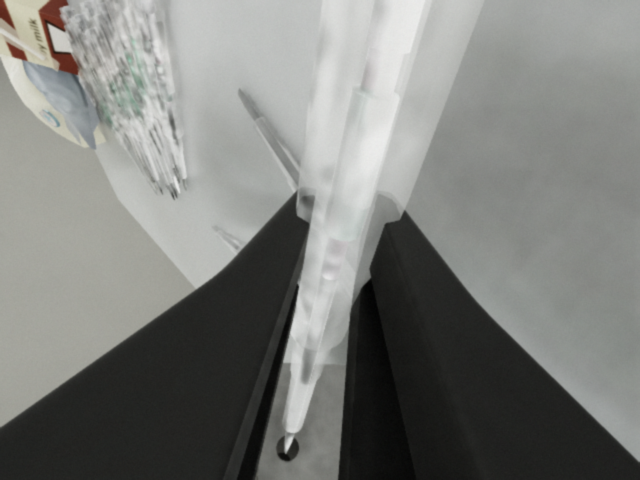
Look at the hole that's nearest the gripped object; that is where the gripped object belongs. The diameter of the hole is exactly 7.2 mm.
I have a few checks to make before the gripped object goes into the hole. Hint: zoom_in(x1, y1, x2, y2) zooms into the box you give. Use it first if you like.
zoom_in(240, 360, 340, 460)
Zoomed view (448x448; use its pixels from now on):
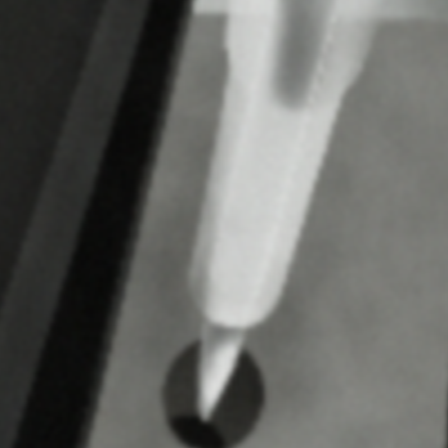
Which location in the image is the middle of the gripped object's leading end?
(208, 388)
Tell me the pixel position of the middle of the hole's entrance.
(213, 394)
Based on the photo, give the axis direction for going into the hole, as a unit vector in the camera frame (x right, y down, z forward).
[-0.14, 0.60, 0.79]
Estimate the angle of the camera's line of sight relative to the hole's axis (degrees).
9 degrees
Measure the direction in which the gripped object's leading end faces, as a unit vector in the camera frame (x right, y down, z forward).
[-0.16, 0.76, 0.62]
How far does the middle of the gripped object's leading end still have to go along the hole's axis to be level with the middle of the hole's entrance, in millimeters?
Can't tell exactly from nearly end-on: probably 0 to 12 mm. A look from the side would settle it.
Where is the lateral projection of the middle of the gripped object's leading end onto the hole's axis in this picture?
(215, 389)
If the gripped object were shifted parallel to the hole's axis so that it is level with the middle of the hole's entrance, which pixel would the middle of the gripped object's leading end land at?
(206, 394)
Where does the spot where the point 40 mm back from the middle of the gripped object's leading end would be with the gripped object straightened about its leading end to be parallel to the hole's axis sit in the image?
(258, 259)
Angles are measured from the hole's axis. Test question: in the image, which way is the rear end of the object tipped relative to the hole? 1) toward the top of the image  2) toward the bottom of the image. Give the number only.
1
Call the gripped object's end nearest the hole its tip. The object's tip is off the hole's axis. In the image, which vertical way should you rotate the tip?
Up
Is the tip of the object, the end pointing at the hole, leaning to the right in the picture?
No
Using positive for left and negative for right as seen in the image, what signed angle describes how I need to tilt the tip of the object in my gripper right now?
-2°
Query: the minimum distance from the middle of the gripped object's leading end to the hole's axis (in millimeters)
0.5 mm
